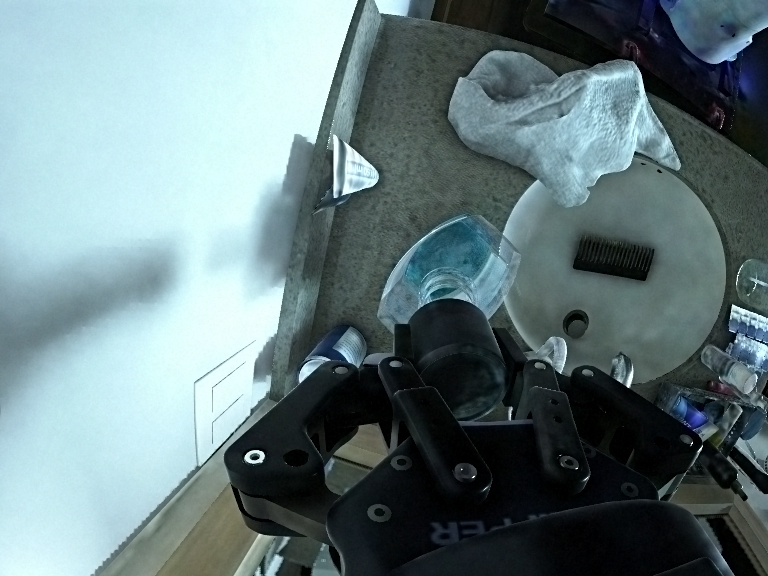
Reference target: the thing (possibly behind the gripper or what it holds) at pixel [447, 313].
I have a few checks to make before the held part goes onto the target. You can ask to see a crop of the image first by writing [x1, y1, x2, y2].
[330, 240, 520, 430]
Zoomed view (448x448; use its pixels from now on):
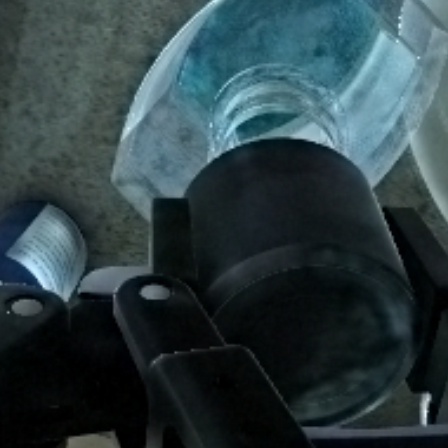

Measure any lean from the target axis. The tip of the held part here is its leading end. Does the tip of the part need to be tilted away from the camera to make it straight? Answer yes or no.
yes

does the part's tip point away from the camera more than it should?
no

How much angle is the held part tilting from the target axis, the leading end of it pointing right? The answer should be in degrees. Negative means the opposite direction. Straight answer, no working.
-8
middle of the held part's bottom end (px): [277, 226]
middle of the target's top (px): [278, 172]
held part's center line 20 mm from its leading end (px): [290, 279]
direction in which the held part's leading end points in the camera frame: [0.03, -0.38, 0.92]
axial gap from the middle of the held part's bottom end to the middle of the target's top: 39.0 mm
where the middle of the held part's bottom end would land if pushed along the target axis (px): [278, 173]
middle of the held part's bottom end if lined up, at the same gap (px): [277, 225]
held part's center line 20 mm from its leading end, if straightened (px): [277, 263]
